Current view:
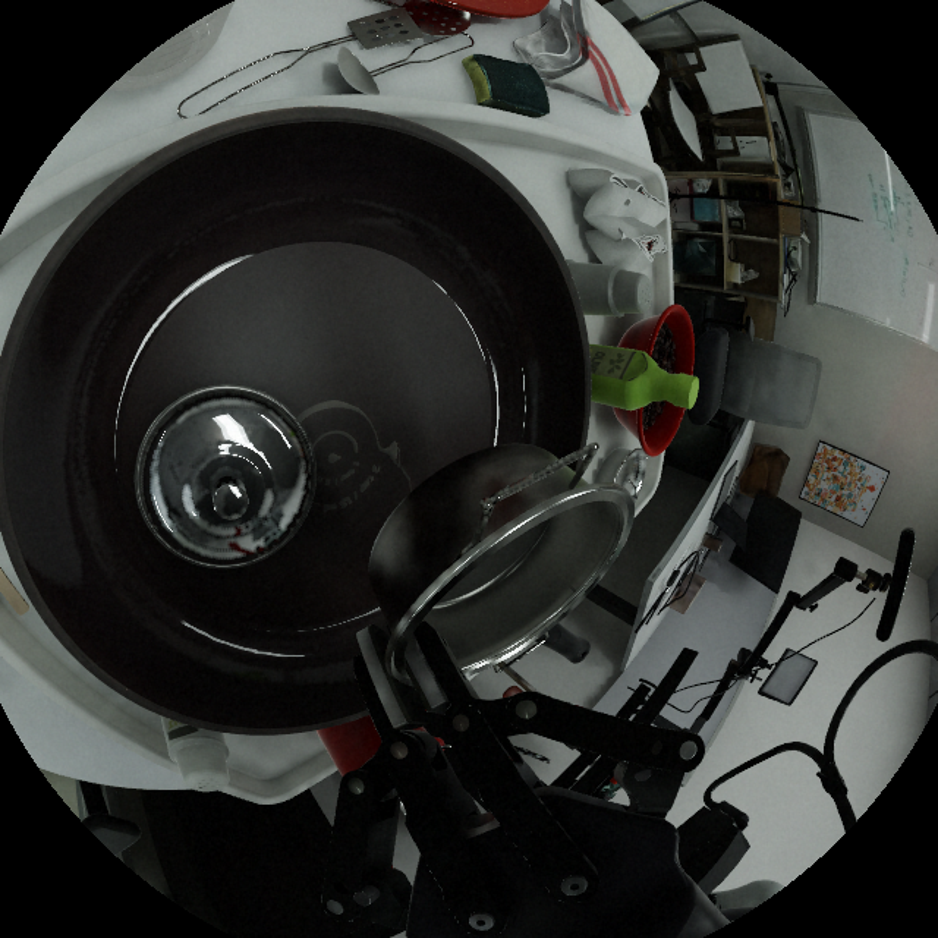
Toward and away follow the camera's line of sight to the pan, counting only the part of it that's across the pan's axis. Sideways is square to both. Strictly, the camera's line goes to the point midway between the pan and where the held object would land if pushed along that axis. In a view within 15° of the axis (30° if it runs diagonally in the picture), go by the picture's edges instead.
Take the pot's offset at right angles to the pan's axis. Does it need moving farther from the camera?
No.
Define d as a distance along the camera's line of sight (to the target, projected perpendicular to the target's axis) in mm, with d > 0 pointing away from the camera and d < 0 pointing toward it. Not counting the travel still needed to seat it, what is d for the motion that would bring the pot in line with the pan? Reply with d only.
-18.7
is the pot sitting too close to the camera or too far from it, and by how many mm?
too far from the camera, 18.7 mm
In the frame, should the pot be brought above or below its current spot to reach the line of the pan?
Below
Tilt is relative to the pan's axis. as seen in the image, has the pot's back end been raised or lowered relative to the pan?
it's been lowered.
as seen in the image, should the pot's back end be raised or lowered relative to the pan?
it should be raised.
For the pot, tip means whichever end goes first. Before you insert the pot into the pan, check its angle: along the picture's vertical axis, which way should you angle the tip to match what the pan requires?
Down
